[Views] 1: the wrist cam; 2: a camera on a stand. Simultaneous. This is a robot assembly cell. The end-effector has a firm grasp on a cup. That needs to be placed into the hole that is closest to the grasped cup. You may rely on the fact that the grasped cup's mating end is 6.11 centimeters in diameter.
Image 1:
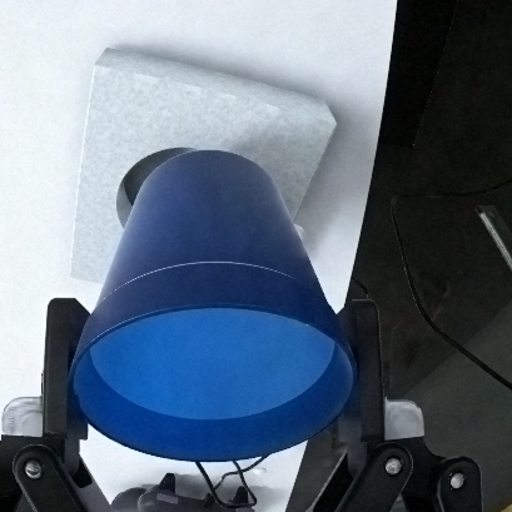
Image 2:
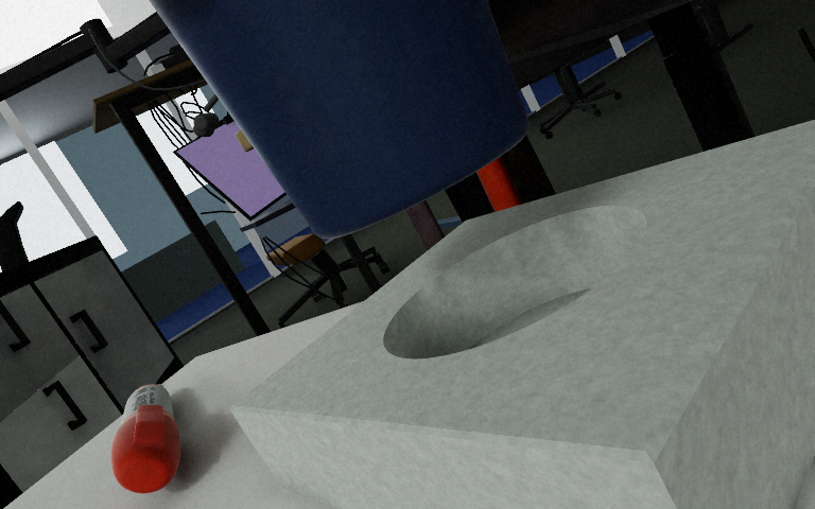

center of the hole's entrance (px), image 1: (184, 209)
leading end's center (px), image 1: (208, 212)
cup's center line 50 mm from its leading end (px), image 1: (211, 307)
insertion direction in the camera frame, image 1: [0.00, -0.62, 0.79]
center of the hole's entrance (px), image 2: (506, 275)
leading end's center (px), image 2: (423, 185)
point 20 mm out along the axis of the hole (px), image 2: (464, 195)
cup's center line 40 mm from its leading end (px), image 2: (343, 30)
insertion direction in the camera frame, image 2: [0.48, 0.85, 0.20]
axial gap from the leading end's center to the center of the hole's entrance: 24 mm
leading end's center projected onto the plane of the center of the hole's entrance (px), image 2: (469, 269)
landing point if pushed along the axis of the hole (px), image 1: (209, 179)
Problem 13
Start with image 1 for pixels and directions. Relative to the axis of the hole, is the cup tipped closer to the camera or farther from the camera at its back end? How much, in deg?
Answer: farther, 1°
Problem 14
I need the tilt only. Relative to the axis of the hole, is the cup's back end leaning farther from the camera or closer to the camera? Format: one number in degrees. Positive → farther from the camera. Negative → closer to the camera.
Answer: 1
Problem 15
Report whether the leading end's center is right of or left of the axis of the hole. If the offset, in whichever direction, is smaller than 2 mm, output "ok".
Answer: right
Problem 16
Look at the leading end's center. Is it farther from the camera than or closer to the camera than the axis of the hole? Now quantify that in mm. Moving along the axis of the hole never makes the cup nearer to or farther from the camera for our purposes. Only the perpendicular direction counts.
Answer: closer, 16 mm
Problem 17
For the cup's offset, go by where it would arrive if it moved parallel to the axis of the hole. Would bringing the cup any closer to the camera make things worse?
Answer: Yes
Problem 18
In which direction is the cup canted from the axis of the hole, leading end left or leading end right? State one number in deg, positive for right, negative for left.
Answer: -1
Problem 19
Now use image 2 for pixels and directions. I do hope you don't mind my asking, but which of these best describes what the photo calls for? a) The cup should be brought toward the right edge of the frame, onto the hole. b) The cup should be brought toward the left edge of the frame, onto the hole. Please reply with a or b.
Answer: a
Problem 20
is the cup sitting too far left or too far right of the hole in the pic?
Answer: too far left
